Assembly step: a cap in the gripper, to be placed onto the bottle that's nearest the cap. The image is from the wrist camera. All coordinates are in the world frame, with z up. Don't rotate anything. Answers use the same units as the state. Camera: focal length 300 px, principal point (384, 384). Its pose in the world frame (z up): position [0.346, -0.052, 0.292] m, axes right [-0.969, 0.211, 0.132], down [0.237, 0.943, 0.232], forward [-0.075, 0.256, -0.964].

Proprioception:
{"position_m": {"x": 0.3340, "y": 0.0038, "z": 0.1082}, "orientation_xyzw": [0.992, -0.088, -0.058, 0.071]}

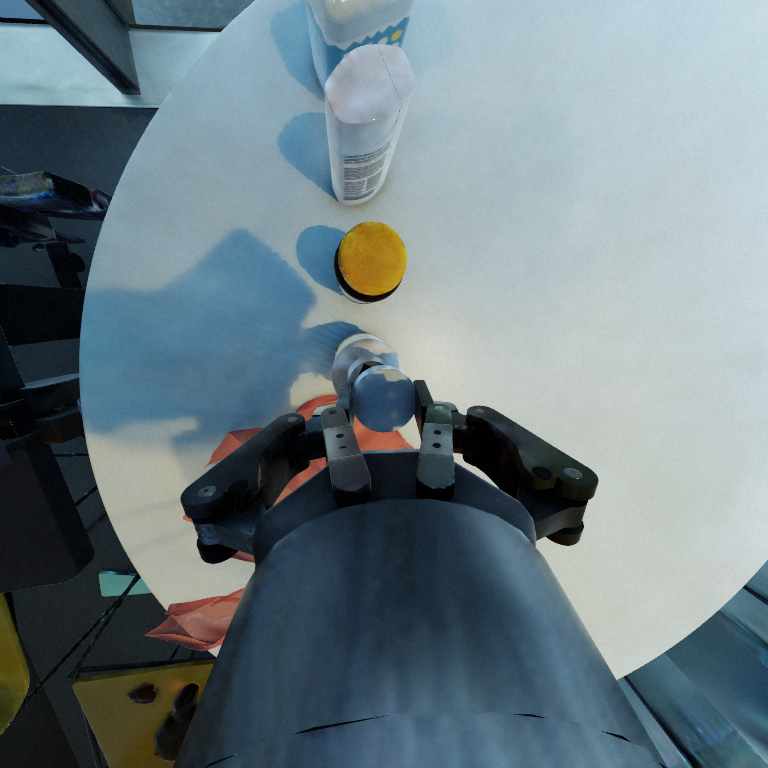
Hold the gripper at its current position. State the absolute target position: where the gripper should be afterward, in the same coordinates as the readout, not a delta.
{"x": 0.3340, "y": 0.0038, "z": 0.1082}
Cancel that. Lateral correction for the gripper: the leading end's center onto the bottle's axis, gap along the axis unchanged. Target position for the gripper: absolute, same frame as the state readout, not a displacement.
{"x": 0.3383, "y": -0.0022, "z": 0.1082}
